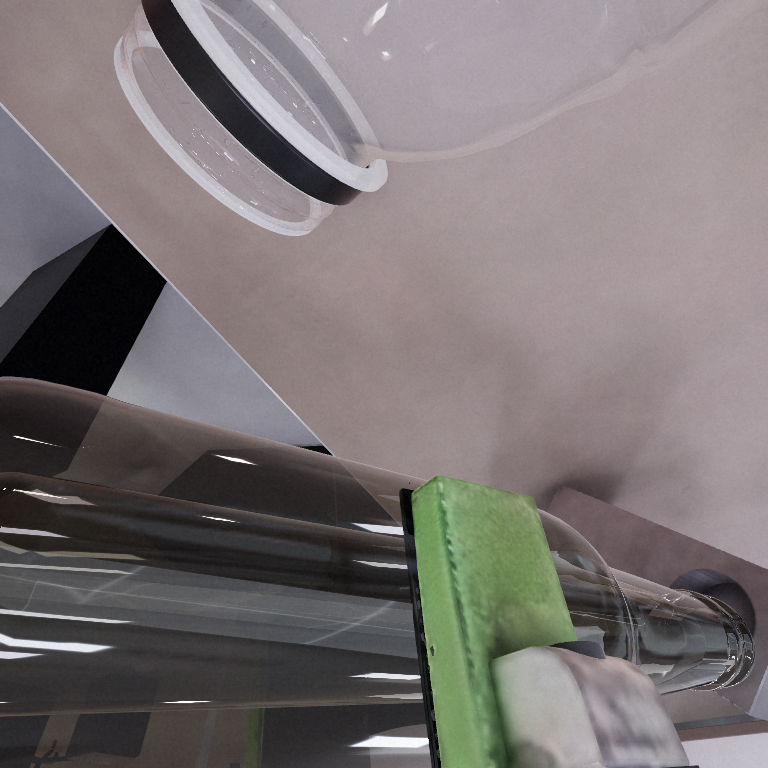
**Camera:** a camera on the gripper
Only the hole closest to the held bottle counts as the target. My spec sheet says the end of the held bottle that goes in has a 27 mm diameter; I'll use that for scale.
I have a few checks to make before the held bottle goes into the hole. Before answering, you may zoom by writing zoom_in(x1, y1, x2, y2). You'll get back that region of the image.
zoom_in(508, 500, 768, 760)
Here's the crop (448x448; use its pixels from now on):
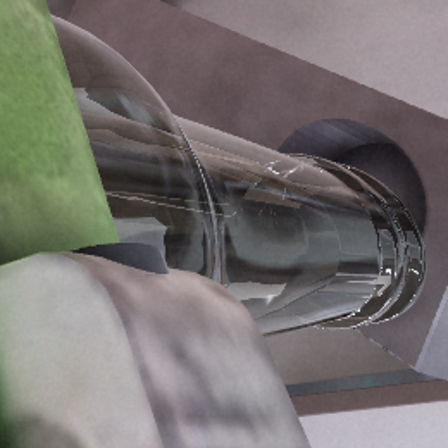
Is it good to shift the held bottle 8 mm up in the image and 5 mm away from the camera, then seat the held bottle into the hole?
Not yet. Swing the held bottle's back end 7.9° up in the image and 2.6° away from the camera, pivoting on its leading end. Then make that move, and push it straight in.
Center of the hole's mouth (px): [342, 193]
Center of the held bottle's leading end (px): [348, 240]
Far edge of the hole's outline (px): [271, 165]
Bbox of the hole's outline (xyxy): [268, 118, 426, 274]
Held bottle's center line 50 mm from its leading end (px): [187, 227]
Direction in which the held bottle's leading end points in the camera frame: [0.81, 0.30, 0.50]
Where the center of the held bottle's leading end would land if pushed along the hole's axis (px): [360, 245]
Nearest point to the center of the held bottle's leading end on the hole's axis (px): [330, 188]
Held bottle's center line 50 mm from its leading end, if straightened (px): [186, 176]
